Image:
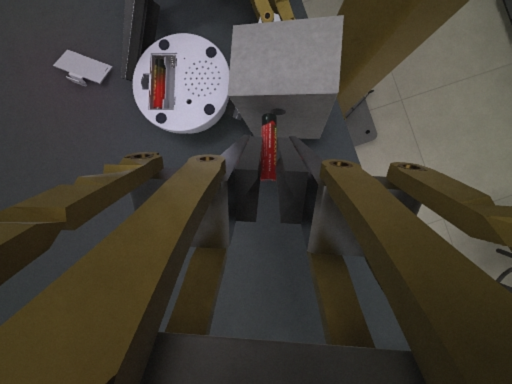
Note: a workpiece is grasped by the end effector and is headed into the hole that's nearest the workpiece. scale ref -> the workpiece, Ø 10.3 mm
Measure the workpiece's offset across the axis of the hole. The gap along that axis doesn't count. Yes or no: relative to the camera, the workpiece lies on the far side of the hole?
No
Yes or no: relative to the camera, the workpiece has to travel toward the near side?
No
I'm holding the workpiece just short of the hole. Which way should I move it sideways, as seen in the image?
Right.
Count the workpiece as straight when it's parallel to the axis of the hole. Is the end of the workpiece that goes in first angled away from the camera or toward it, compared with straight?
away
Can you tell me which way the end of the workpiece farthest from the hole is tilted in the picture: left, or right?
Right
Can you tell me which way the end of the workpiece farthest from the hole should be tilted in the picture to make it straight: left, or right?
Left
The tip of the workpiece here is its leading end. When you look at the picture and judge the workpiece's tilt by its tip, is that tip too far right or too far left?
The tip is too far left.
